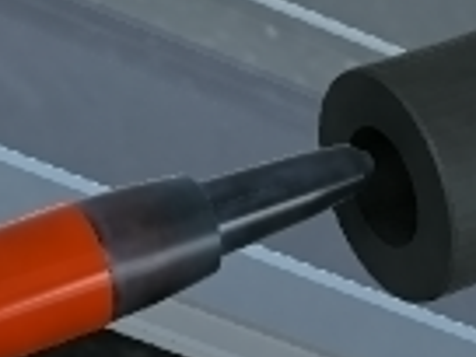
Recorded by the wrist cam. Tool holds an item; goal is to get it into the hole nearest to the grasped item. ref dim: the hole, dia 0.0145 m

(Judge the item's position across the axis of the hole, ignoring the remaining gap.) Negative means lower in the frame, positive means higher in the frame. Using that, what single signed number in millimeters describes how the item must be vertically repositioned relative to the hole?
-3.1 mm
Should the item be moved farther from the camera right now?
Yes
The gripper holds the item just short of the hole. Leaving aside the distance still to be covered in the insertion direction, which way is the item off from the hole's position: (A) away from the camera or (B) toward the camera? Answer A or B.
B
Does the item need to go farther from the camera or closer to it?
Farther from the camera, by 3.5 mm.
